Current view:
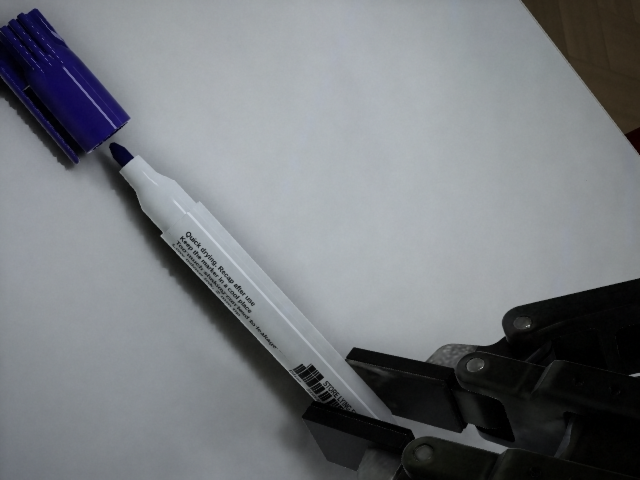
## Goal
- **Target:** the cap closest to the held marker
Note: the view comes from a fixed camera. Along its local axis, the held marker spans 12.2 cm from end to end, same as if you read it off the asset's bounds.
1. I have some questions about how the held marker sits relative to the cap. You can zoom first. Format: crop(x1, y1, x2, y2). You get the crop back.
crop(70, 110, 180, 220)
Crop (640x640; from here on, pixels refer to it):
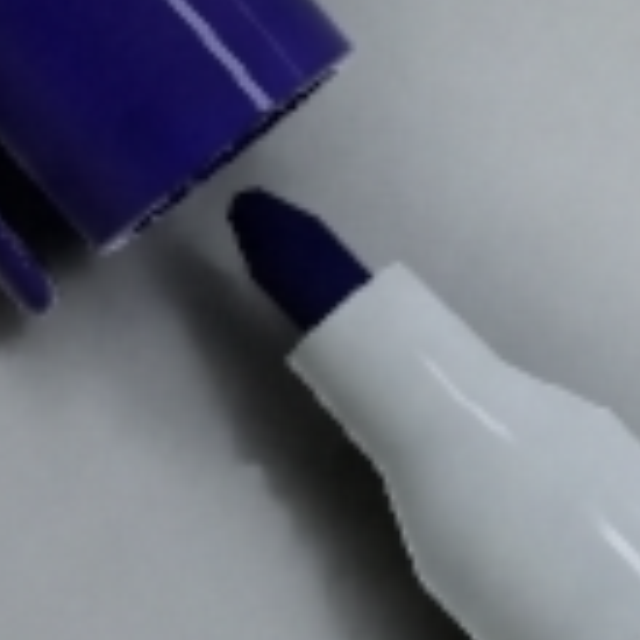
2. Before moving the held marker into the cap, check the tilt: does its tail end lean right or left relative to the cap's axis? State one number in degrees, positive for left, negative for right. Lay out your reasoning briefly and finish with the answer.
Leading end at (235, 193)
20 mm back along its center line: (521, 502)
If it were straight, that would be at (509, 511)
The difference has a component of 15.0 px right
At about 20.47 px/mm, that's 15.0 / 20.47 = 0.7 mm
Its tail end leans asin(0.7 / 20) = 2° that way, so its leading end points left
Answer: -2
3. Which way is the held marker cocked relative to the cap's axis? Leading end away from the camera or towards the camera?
Away
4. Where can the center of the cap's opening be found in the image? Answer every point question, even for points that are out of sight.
(230, 153)
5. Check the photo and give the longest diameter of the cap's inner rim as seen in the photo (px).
276 px
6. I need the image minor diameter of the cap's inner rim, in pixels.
12 px
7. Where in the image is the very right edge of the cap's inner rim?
(339, 66)
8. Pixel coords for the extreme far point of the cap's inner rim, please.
(234, 157)
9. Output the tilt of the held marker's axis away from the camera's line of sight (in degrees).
83°
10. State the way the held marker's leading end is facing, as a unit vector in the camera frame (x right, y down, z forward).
[-0.66, -0.74, -0.17]
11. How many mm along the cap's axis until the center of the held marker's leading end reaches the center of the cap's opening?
1.5 mm
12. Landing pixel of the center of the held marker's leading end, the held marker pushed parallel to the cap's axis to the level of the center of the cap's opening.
(213, 168)
